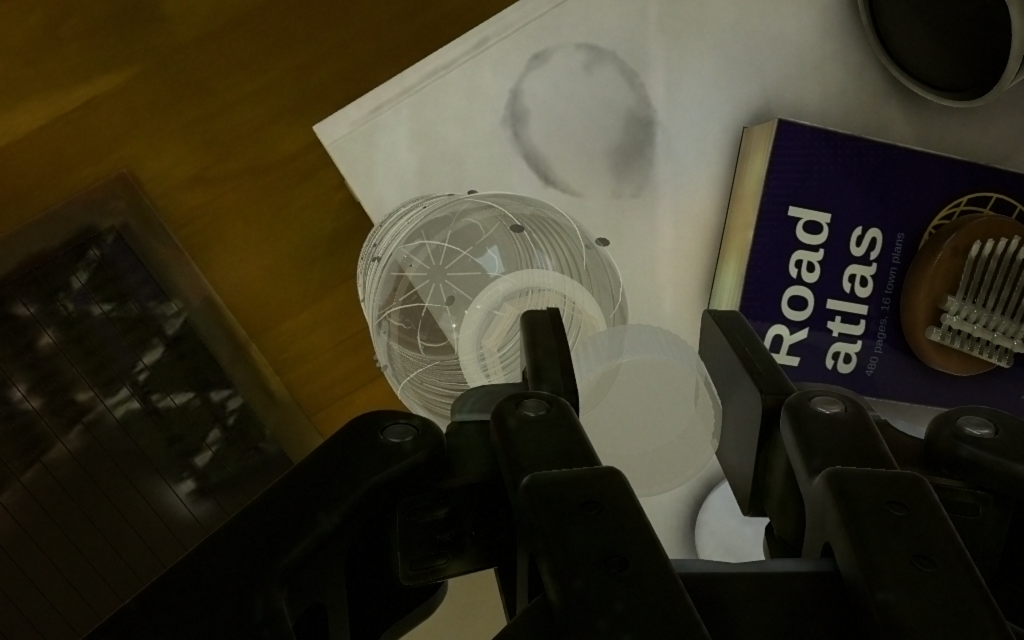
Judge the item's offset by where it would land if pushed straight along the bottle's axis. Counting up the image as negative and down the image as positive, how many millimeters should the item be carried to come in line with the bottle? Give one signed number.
-6 mm
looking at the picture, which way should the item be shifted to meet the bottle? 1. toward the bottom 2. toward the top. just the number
2
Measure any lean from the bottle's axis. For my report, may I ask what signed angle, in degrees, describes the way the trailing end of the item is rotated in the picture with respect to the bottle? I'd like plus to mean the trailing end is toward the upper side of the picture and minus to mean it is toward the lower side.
-14°
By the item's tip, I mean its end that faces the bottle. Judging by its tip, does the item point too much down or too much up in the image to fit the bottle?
up
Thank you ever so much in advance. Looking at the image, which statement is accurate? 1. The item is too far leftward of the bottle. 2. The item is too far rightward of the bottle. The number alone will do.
2
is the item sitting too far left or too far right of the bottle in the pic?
too far right
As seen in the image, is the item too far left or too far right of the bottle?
Too far right
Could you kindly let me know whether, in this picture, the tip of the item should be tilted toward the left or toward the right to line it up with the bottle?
The tip should be tilted toward the left.
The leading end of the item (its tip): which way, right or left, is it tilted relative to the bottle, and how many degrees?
Right, 10°
